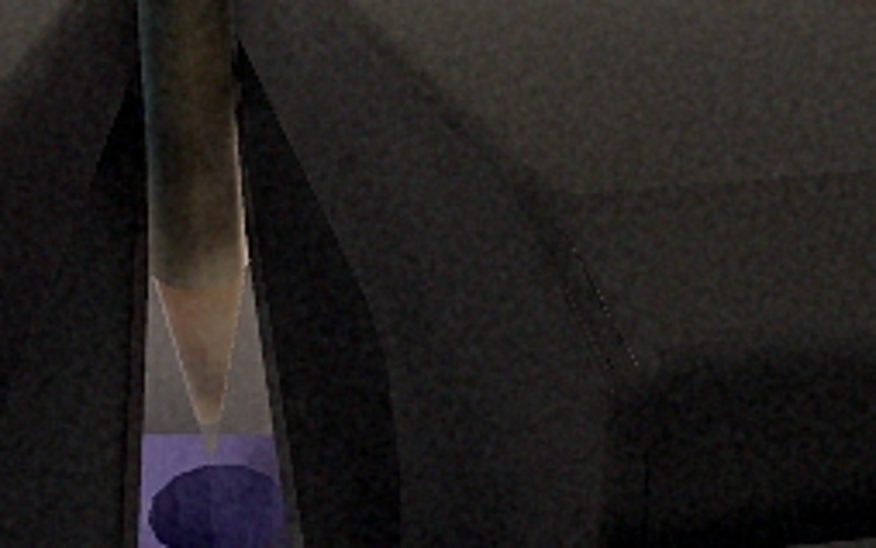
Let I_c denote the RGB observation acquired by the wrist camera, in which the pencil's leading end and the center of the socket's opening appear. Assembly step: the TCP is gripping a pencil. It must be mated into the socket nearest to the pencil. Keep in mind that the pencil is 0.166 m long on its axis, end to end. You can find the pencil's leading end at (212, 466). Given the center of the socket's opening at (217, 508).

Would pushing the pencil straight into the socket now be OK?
Not yet. Shift the pencil 3.4 mm towards the camera. Then slide it straight in.
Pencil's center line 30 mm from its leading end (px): (188, 89)
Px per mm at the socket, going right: 13.2
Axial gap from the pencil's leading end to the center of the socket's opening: 1.1 mm
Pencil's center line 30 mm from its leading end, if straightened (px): (186, 92)
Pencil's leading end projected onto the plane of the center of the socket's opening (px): (212, 479)
